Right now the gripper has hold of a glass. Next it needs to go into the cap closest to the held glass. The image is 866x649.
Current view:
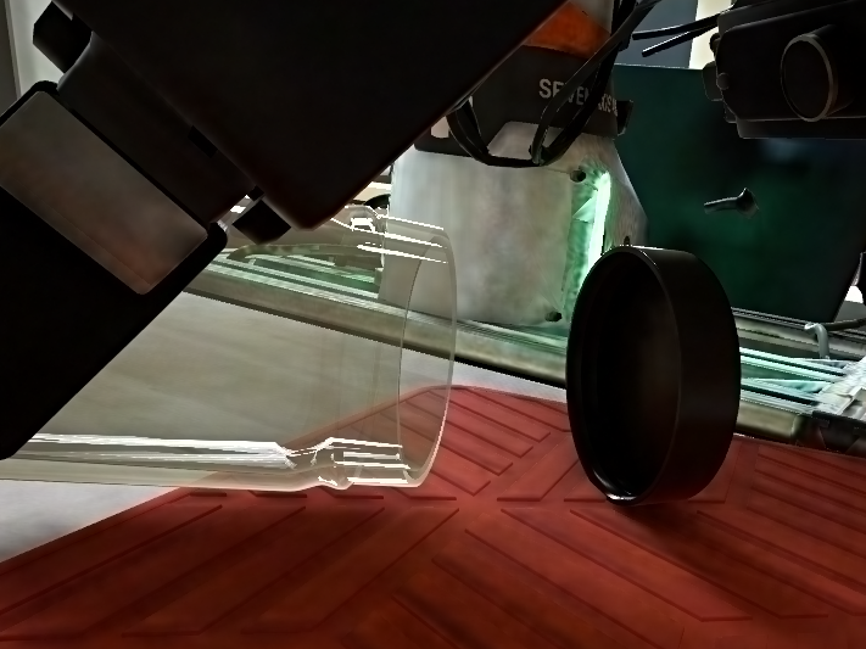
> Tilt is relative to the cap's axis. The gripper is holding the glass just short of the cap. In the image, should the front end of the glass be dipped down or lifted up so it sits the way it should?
up
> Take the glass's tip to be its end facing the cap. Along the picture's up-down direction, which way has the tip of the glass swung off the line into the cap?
Downward
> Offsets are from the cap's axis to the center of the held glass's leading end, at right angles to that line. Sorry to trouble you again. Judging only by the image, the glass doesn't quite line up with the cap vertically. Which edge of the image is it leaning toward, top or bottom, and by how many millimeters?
Top, 3.5 mm
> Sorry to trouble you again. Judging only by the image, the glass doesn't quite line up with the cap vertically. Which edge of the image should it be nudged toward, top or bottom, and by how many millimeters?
Bottom, 3.5 mm
